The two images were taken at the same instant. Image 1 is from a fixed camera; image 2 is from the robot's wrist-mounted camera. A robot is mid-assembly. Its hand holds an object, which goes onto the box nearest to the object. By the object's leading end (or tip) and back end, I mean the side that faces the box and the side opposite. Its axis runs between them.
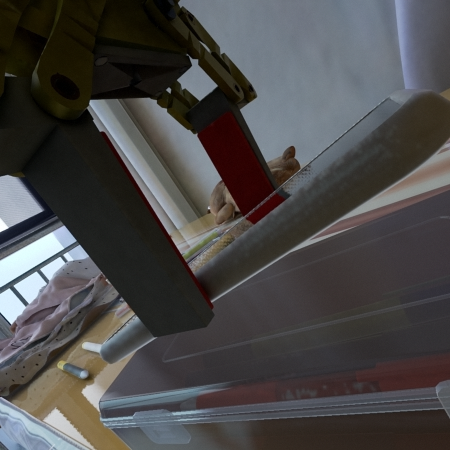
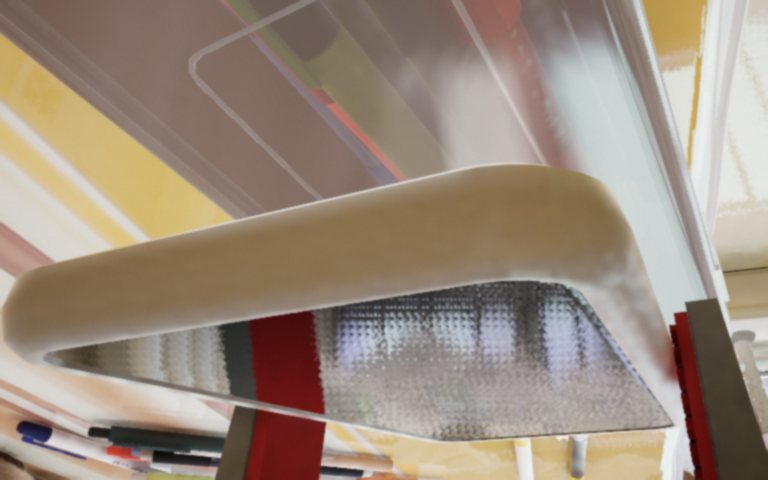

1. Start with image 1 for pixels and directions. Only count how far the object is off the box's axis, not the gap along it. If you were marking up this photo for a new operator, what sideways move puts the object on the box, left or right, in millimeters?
Right, 6 mm
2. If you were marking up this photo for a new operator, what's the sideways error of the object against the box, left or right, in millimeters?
Left, 6 mm
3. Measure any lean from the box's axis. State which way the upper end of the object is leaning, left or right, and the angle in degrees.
Left, 8 degrees
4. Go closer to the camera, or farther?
Closer.
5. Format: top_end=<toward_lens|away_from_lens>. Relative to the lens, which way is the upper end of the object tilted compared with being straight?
top_end=away_from_lens
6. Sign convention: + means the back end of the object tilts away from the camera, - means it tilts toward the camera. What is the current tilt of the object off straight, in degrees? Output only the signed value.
+10
